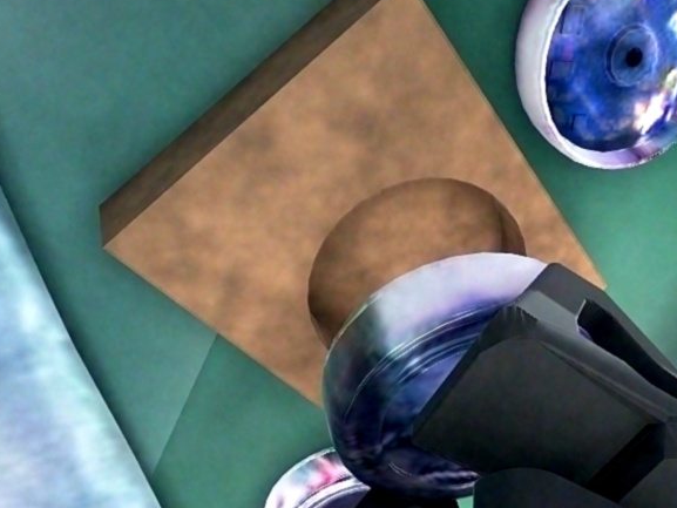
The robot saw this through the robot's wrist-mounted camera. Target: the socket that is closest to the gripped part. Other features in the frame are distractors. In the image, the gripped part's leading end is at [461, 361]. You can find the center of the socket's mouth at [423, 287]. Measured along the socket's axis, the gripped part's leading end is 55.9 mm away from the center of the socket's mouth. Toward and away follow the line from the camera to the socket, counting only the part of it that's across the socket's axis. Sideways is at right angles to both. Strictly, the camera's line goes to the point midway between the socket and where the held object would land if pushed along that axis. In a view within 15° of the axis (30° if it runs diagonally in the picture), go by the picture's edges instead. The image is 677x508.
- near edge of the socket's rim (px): [365, 198]
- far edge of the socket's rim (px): [469, 359]
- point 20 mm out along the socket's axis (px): [446, 323]
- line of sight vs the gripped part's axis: 49°
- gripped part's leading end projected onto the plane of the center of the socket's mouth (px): [389, 248]
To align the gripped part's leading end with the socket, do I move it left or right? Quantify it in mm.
2.0 mm right
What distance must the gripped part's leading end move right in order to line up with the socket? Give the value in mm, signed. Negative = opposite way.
+2.0
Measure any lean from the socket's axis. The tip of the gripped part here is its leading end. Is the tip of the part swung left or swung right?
It's swung right.
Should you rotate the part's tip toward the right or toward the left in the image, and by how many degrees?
Toward the left, 8°
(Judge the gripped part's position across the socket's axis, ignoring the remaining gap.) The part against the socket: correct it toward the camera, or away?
away
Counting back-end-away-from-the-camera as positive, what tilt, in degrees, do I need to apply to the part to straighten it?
-6 degrees
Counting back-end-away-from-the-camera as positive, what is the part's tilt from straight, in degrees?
6 degrees
